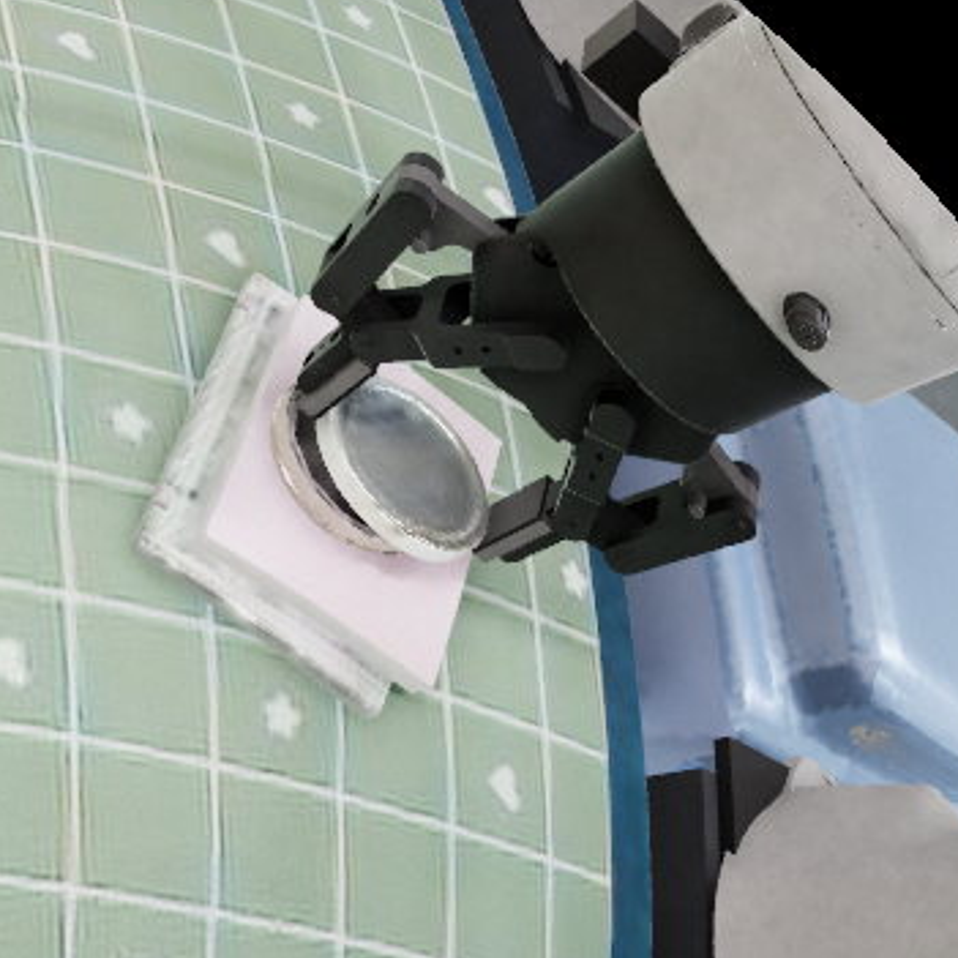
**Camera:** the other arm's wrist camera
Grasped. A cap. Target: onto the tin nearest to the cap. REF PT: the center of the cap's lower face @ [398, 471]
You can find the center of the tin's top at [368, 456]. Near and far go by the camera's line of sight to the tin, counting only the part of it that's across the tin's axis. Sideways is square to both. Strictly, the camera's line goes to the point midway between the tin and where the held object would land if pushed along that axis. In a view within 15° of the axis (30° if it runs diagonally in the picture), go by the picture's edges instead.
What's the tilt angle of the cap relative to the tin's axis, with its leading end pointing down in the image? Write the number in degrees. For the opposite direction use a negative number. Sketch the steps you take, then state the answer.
Leading end at [398, 471]
10 mm back along its center line: [416, 459]
If it were straight, that would be at [415, 460]
The difference has a component of 0.9 px up in the image
At about 3.21 px/mm, that's 0.9 / 3.21 = 0.3 mm
Its rear end leans asin(0.3 / 10) = 2° that way, so its leading end points down in the image
Answer: 2
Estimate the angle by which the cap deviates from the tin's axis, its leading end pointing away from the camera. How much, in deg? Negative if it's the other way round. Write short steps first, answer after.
Leading end at [398, 471]
10 mm back along its center line: [416, 459]
If it were straight, that would be at [415, 460]
The difference has a component of 1.8 px farther from the camera
At about 1.88 px/mm, that's 1.8 / 1.88 = 1.0 mm
Its rear end leans asin(1.0 / 10) = 6° that way, so its leading end points closer to the camera
Answer: -6
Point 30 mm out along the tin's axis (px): [418, 423]
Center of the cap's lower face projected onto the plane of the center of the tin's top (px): [391, 475]
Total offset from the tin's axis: 9.7 mm
